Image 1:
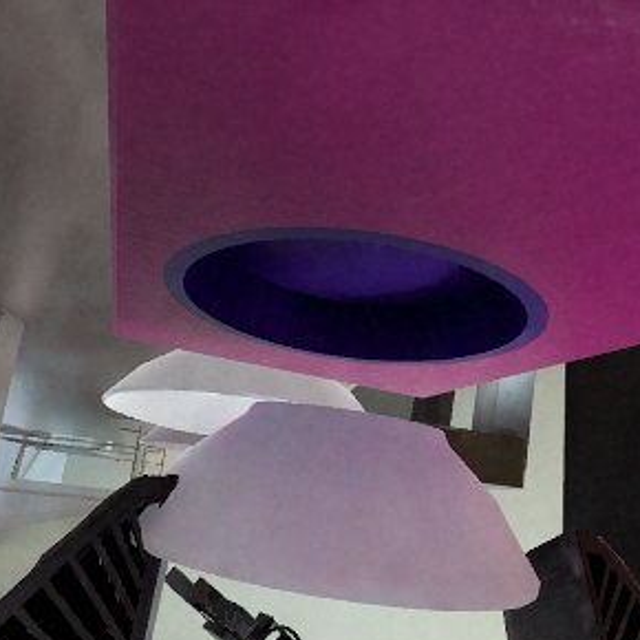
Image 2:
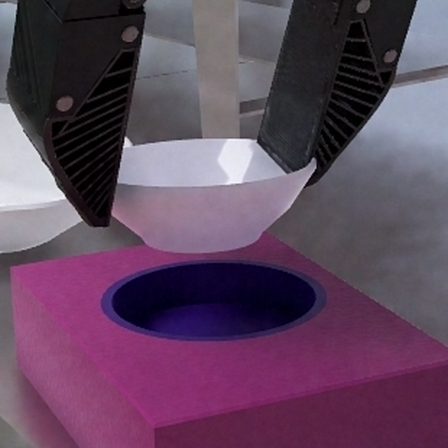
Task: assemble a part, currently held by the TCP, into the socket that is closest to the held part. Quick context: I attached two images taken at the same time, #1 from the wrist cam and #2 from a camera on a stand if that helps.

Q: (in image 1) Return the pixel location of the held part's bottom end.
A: [347, 419]
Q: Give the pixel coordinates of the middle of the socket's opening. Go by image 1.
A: [352, 316]
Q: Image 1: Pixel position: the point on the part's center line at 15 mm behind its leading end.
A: [335, 502]
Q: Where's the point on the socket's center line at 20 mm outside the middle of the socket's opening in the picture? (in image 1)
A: [340, 421]
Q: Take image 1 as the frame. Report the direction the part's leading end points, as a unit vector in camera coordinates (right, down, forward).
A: [0.15, -0.97, 0.21]
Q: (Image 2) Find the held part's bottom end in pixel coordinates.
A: [202, 237]
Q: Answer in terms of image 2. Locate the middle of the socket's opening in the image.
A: [213, 297]
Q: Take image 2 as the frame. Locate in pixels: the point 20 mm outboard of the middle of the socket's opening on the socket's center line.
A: [211, 235]
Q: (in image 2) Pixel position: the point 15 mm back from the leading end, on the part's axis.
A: [199, 189]
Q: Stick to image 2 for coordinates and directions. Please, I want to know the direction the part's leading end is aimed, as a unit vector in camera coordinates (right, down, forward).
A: [0.04, 0.98, 0.21]
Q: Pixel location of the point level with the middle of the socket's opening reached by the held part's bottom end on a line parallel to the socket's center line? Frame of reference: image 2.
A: [203, 296]
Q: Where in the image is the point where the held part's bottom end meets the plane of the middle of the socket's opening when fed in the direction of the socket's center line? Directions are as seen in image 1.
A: [359, 322]
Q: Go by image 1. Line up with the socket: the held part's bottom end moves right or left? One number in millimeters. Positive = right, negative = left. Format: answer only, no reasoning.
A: -1
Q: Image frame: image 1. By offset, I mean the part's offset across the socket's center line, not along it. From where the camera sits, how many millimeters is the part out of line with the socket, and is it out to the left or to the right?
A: 1 mm, to the right
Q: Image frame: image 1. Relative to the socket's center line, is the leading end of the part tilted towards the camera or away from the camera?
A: towards
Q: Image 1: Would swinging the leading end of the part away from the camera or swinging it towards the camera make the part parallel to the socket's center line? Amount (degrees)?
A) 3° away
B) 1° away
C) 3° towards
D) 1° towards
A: A
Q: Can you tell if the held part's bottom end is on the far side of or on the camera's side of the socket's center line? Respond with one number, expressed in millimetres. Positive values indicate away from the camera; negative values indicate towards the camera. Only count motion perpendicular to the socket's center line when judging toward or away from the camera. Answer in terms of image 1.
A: 3
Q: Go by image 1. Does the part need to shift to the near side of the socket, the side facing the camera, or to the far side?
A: near
